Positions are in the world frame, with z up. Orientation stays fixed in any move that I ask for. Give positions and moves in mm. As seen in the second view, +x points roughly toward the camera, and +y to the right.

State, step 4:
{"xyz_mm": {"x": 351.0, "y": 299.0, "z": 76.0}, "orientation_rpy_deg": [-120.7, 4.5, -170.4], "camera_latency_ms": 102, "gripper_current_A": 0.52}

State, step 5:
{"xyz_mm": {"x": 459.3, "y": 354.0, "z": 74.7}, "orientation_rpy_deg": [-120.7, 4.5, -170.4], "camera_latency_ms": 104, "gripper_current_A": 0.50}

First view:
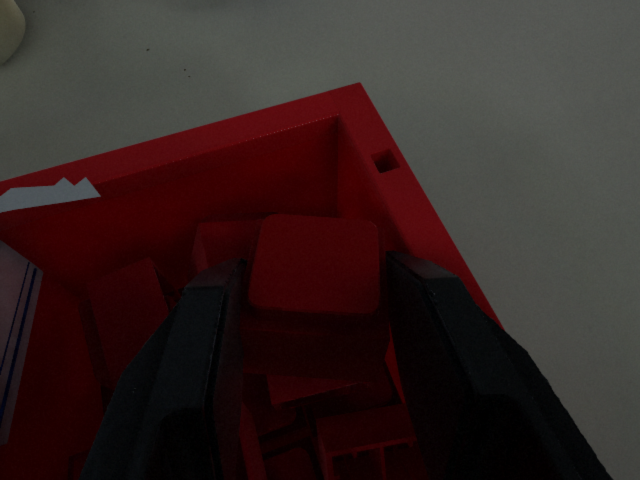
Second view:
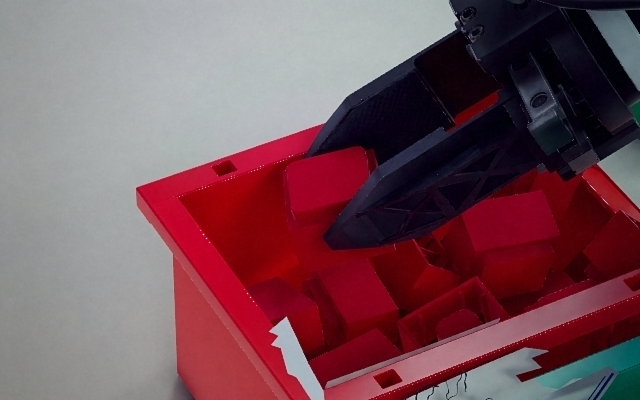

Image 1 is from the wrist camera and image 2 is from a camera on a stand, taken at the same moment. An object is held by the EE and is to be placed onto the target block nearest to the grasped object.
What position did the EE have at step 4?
{"x": 351.0, "y": 299.0, "z": 76.0}

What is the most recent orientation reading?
[-120.7, 4.5, -170.4]

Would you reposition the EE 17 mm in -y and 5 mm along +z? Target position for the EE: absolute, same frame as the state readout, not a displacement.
{"x": 459.3, "y": 337.0, "z": 79.7}

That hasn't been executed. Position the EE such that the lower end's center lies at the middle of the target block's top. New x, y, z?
{"x": 459.0, "y": 357.7, "z": 49.8}
